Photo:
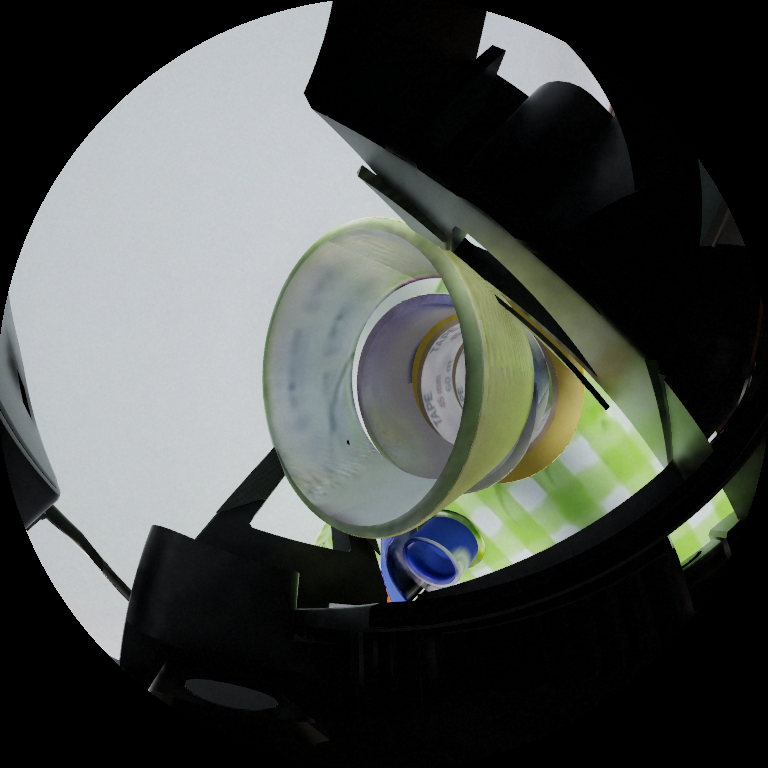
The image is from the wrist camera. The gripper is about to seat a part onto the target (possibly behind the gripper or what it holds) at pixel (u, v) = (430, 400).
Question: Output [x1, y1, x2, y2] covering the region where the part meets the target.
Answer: [220, 160, 620, 560]
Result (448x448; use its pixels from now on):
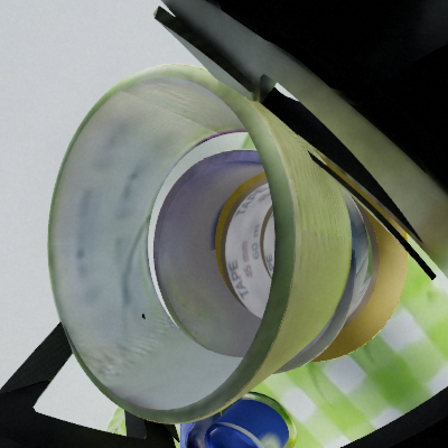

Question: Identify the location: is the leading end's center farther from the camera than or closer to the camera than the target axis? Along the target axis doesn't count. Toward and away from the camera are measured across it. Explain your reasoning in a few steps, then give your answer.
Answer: Leading end at (224, 244), target at (235, 269)
Gap along the axis ≈ 7.1 mm
Pushed straight on, it lands at (235, 241)
Its miss has a component of 8.1 px closer to the camera
Scale that way ≈ 2.39 px/mm
Offset = 8.1 / 2.39 = 3.4 mm
=> Closer

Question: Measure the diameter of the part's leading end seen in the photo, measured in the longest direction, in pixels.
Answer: 246

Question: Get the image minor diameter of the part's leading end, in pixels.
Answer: 209

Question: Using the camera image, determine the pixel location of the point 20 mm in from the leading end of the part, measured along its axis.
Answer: (183, 243)

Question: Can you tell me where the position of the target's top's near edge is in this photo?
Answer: (351, 232)

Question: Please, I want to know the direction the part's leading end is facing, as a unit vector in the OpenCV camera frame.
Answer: [0.67, -0.01, 0.74]

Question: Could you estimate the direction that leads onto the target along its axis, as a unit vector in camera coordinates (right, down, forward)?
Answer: [0.65, -0.16, 0.75]
